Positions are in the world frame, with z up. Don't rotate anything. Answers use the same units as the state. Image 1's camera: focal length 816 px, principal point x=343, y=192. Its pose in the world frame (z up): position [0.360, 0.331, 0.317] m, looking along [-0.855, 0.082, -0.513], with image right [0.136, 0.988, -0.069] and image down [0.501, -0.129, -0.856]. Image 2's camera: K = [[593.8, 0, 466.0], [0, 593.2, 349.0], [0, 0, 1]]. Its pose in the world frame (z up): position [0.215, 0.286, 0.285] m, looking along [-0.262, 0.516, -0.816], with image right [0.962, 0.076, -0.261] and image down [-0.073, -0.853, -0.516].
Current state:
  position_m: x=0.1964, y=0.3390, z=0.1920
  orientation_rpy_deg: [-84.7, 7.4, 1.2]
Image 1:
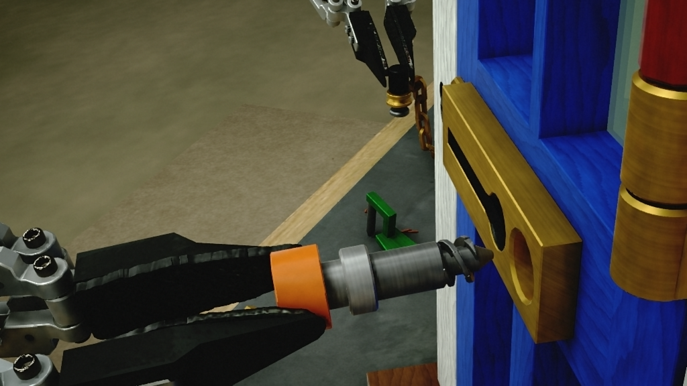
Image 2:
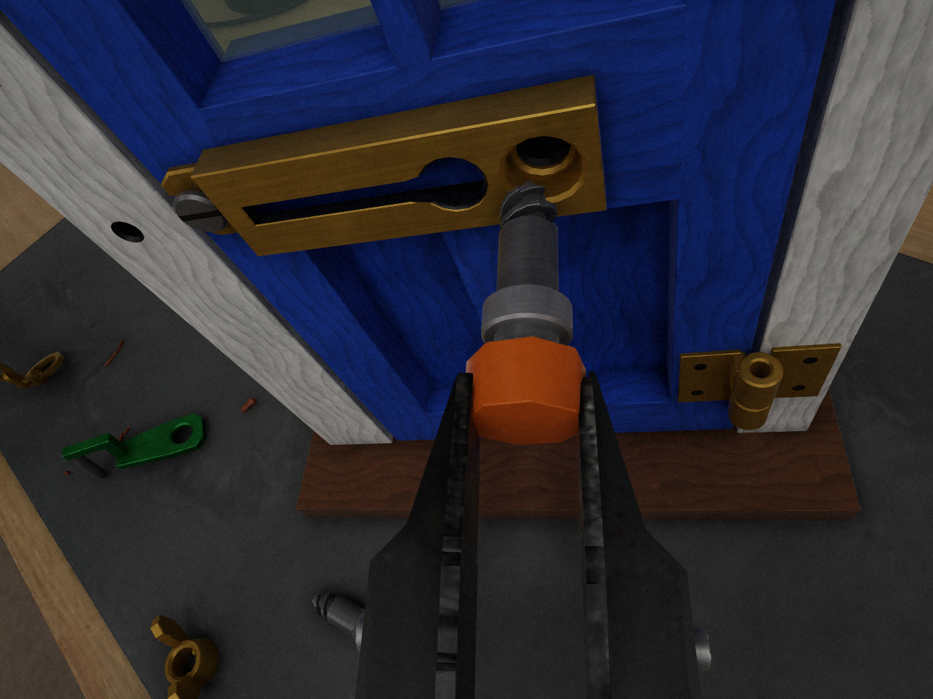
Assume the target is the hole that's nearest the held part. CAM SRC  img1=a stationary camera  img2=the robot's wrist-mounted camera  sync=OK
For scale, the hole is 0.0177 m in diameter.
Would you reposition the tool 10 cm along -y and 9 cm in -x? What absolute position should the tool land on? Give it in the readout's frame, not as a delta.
x=0.1064, y=0.2390, z=0.1920
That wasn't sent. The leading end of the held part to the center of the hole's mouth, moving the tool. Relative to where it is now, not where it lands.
x=0.0023, y=0.0069, z=-0.0032
